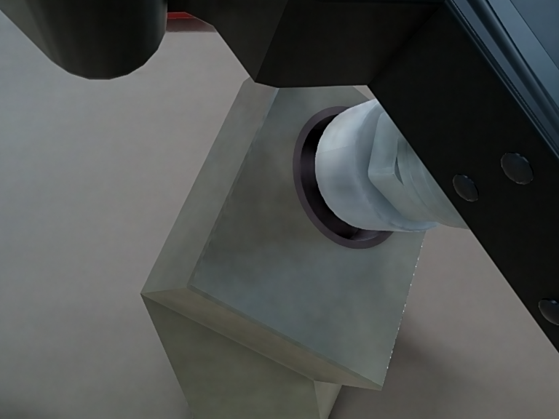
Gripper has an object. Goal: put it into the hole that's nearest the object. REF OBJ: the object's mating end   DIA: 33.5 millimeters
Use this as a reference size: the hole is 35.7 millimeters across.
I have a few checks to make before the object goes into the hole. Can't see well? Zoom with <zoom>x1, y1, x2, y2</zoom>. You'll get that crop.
<zoom>230, 40, 490, 300</zoom>
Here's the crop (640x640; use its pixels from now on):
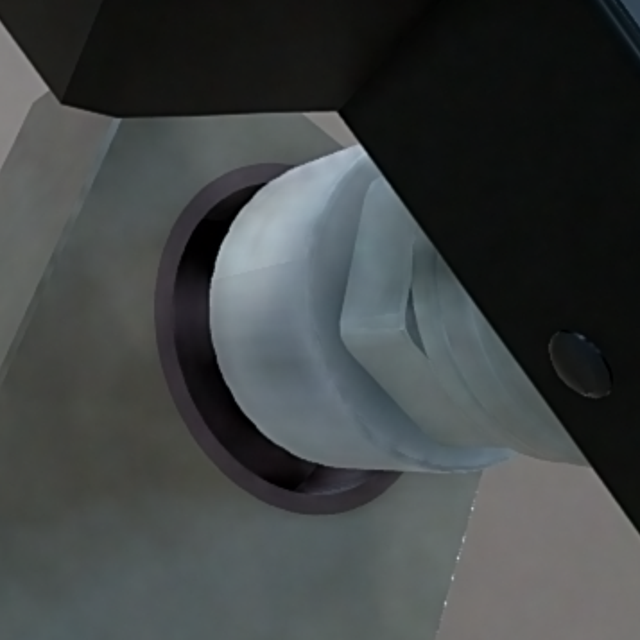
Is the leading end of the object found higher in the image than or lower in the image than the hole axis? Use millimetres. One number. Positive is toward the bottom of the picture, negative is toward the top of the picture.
-0.8
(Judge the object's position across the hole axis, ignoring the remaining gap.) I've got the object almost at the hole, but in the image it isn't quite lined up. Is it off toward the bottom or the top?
top
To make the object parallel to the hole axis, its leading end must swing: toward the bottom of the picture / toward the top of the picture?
down
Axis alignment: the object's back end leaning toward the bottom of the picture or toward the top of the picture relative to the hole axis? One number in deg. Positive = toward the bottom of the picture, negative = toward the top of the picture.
5
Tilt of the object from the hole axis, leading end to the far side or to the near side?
far side
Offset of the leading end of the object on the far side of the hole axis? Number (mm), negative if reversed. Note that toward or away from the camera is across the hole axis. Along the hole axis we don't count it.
1.4
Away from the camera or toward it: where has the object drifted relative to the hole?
Away from it
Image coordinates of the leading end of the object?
(347, 313)
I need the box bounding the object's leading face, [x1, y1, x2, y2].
[207, 159, 476, 467]
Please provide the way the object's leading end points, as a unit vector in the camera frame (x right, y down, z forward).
[-0.36, 0.01, 0.93]
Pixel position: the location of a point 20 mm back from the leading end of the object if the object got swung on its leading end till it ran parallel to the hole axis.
(485, 266)
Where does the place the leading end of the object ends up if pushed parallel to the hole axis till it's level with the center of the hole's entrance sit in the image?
(310, 326)
